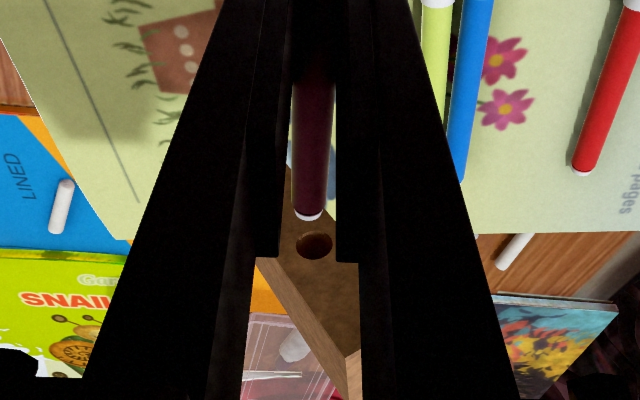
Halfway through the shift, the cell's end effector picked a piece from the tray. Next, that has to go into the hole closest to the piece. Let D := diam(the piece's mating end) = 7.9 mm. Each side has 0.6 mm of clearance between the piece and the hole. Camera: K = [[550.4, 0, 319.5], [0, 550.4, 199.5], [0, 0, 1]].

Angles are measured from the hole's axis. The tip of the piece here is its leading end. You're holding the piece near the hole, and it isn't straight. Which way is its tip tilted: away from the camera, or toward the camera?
away
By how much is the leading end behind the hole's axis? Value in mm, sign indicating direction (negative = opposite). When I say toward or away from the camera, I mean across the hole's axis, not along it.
0
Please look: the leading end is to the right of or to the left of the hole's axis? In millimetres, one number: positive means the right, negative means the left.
0
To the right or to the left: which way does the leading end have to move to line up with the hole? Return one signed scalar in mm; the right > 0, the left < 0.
0
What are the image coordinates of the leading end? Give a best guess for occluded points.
(308, 213)
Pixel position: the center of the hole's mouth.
(314, 244)
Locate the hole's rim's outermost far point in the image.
(312, 230)
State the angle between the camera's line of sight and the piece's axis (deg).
37
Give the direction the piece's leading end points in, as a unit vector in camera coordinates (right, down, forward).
[-0.04, 0.63, 0.78]
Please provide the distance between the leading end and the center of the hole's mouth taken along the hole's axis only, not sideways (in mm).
12
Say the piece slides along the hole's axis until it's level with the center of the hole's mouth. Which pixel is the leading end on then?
(312, 245)
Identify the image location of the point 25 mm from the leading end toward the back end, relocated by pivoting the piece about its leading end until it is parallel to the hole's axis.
(296, 129)
